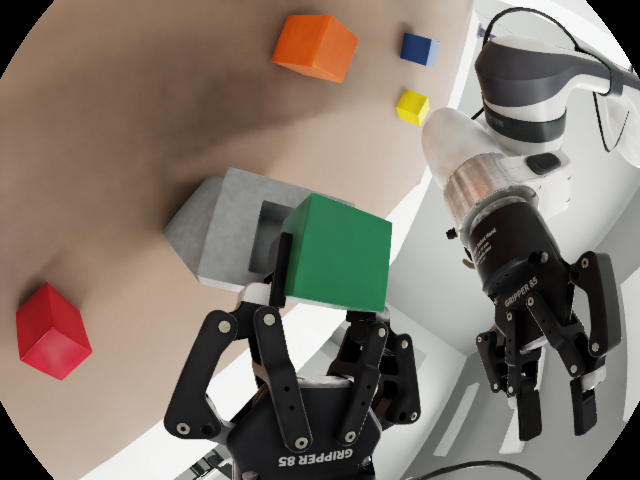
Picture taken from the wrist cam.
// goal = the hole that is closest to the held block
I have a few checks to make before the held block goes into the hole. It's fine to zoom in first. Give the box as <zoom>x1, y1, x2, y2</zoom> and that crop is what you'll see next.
<zoom>180, 140, 430, 390</zoom>
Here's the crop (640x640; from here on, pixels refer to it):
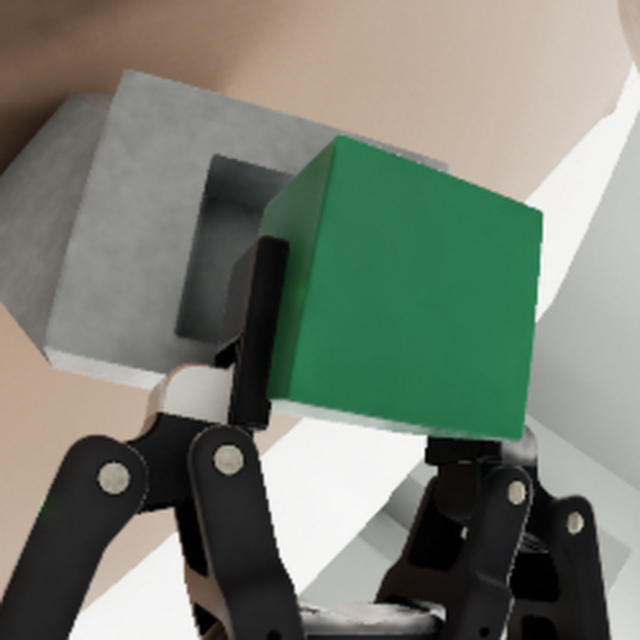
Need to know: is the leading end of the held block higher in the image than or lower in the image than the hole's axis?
Lower
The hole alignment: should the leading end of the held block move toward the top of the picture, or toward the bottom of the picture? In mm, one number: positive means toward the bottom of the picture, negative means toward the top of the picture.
-16.5
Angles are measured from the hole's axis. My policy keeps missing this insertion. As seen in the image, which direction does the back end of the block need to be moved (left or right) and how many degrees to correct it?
Left, 2 degrees
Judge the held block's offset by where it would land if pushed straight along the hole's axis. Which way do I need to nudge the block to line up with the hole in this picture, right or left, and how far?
Left, 11.3 mm
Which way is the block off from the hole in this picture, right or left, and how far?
Right, 11.3 mm
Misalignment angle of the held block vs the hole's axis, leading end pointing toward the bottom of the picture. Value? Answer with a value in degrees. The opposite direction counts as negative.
-6
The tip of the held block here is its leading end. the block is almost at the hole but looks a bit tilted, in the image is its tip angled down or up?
its tip is angled up.
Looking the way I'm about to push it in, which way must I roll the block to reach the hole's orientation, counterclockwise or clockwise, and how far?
Counterclockwise, 2°.
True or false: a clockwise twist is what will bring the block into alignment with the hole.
False
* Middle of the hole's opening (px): (287,261)
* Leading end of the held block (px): (335,323)
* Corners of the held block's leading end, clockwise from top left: (264,206), (431,257), (405,434), (222,399)
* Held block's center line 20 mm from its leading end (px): (370,313)
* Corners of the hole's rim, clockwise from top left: (212,153), (384,200), (367,374), (173,335)
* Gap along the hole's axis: 5.6 mm
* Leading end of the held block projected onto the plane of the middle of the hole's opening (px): (328,328)
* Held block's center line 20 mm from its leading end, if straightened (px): (367,303)
